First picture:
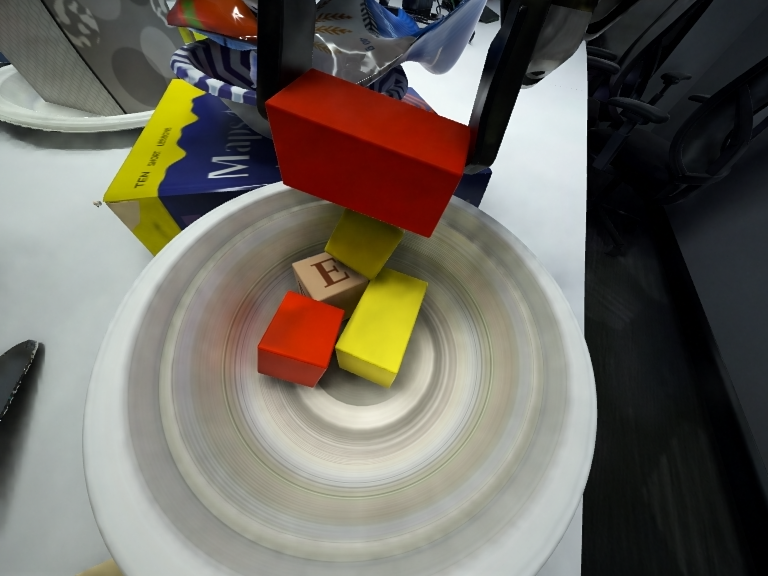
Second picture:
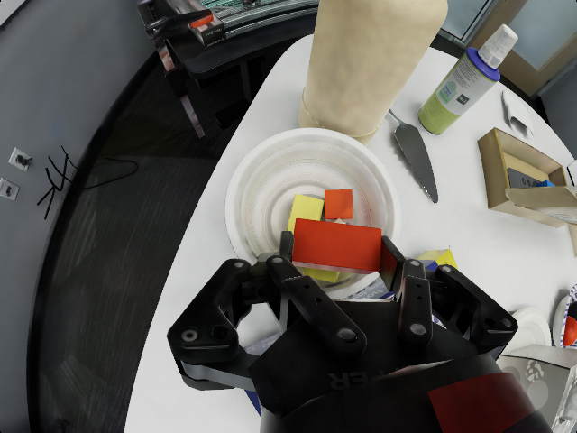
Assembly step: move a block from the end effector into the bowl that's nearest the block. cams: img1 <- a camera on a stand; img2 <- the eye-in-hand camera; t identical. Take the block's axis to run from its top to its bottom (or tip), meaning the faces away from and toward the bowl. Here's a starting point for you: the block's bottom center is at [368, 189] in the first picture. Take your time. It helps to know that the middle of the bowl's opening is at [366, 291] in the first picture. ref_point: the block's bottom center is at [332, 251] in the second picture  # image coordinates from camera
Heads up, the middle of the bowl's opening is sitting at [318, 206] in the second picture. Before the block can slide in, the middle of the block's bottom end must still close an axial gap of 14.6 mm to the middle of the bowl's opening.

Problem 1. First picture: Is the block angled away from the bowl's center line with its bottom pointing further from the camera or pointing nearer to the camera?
Further
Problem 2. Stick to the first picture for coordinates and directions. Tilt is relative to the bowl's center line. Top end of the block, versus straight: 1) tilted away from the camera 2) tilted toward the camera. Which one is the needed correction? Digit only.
1
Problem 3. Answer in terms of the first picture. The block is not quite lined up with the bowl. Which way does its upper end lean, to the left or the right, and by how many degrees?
To the right, 5°
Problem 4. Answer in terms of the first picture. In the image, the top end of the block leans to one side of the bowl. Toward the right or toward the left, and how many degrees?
Toward the right, 5°
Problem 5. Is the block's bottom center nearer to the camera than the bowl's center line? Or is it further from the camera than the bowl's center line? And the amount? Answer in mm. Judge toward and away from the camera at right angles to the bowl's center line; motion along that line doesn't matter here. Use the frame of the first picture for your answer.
39.9 mm further
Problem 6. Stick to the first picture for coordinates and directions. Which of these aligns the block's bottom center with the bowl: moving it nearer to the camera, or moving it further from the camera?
Nearer
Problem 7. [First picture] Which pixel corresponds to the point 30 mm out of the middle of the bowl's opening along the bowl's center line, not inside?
[370, 225]
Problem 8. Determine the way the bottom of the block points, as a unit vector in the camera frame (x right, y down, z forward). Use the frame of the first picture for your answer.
[-0.17, 0.47, 0.87]
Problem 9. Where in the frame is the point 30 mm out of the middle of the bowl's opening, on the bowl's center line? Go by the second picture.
[325, 194]
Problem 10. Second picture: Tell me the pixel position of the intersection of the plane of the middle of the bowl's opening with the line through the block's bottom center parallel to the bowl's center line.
[328, 253]
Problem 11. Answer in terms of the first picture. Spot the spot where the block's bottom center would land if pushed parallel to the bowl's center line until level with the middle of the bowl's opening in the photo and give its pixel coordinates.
[367, 218]
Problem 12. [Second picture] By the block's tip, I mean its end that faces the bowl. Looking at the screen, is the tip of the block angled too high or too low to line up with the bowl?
Too low
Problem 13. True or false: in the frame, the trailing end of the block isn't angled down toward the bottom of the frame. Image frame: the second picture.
True
